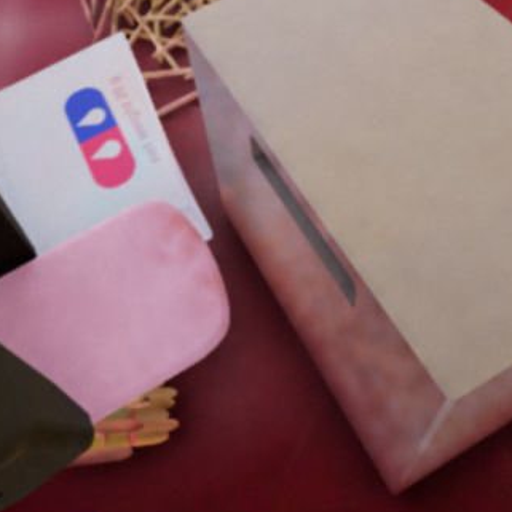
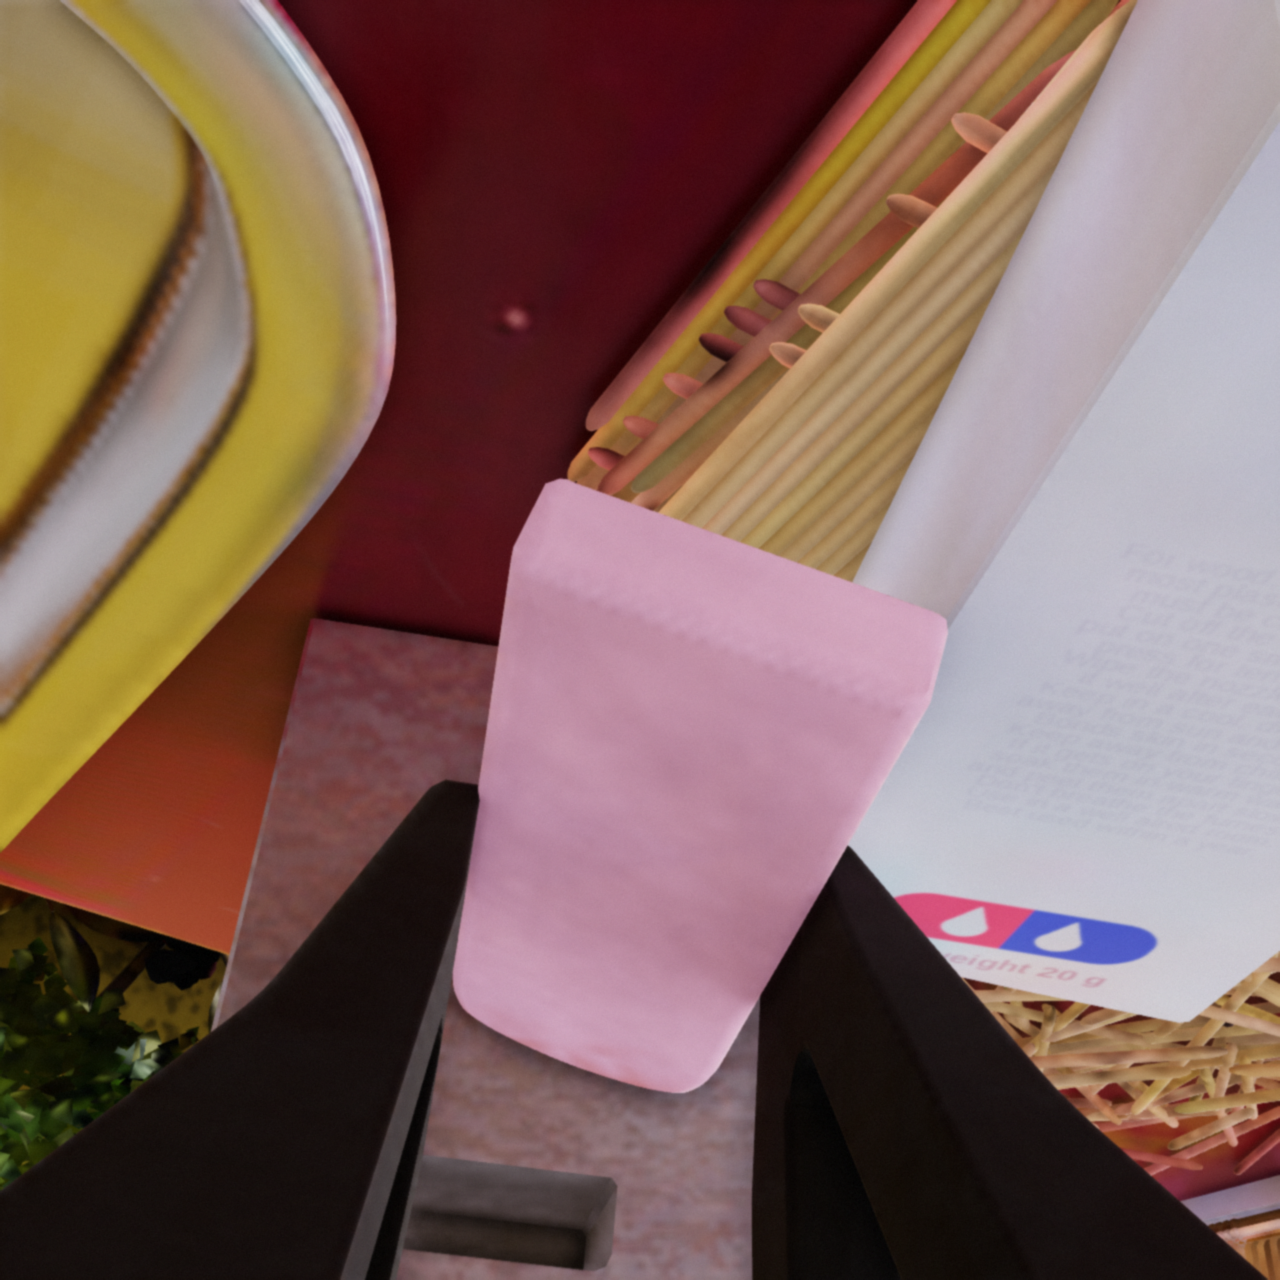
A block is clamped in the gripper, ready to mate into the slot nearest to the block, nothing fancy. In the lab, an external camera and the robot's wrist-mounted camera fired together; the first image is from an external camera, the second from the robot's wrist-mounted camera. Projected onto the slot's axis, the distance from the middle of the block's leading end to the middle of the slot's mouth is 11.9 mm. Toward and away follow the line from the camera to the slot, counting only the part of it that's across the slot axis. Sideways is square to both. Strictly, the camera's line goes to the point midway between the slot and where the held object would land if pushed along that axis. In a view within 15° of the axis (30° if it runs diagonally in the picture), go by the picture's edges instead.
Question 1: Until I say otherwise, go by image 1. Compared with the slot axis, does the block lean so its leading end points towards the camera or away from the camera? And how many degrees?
Towards, 1°
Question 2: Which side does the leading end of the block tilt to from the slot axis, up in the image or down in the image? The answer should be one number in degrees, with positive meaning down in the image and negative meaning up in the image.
-1
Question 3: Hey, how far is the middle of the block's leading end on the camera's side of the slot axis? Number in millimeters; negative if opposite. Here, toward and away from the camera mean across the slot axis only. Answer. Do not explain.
-14.5
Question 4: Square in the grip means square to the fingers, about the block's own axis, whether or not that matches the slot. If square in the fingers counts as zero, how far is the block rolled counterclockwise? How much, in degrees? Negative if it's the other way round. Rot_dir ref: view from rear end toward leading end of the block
-14
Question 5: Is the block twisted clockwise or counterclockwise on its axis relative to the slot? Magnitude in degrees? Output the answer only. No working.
Clockwise, 14°
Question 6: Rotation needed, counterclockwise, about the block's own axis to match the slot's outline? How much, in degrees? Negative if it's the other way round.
14
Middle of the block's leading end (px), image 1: (210, 252)
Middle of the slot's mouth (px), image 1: (297, 213)
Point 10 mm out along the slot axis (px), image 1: (234, 248)
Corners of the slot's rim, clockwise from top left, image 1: (248, 130), (356, 285), (354, 309), (252, 158)
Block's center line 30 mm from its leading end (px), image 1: (35, 353)
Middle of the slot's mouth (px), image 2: (477, 1208)
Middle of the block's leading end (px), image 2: (579, 1033)
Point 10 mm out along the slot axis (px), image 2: (486, 1180)
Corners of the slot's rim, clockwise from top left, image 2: (347, 1145), (618, 1178), (610, 1273), (329, 1240)
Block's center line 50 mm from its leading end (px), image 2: (679, 742)
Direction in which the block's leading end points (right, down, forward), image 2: [-0.16, 0.57, 0.81]
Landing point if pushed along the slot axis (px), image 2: (563, 1075)
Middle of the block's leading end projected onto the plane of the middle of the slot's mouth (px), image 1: (276, 216)
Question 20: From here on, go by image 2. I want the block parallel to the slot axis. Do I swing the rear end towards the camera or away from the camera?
Towards
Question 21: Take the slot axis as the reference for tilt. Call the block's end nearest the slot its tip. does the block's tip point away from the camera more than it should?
no
